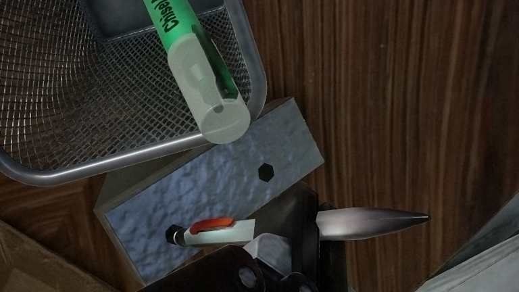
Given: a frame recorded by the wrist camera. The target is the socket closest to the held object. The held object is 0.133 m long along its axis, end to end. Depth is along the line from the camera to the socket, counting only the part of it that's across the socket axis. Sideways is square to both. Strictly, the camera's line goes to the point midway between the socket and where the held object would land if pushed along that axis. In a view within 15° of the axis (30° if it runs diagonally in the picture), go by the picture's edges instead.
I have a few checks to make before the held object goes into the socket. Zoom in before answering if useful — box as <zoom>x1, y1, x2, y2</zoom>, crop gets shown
<zoom>130, 180, 230, 280</zoom>
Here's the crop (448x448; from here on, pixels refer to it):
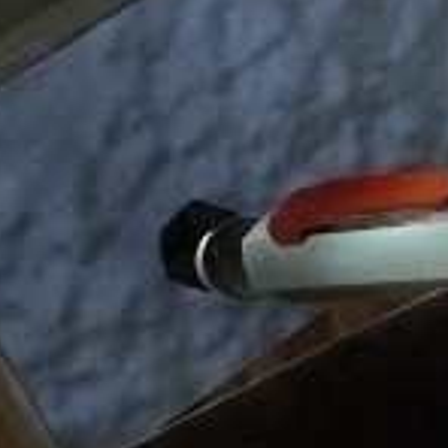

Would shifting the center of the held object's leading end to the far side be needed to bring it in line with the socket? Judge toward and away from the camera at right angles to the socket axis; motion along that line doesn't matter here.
yes

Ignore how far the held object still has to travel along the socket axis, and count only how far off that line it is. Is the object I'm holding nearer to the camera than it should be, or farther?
It's nearer than it should be.

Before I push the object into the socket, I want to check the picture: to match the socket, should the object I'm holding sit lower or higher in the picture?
higher

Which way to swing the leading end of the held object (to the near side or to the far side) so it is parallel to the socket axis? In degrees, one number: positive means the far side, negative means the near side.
3

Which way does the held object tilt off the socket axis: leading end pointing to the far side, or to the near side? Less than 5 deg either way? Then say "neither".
neither

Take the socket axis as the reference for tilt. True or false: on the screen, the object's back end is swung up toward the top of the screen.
True
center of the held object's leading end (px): x=224, y=260
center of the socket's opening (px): x=202, y=245
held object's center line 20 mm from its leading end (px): x=323, y=252
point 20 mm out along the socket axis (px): x=274, y=271
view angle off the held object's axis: 26 deg
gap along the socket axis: 10.9 mm
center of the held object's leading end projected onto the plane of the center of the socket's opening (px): x=186, y=247
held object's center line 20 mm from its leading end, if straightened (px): x=302, y=288
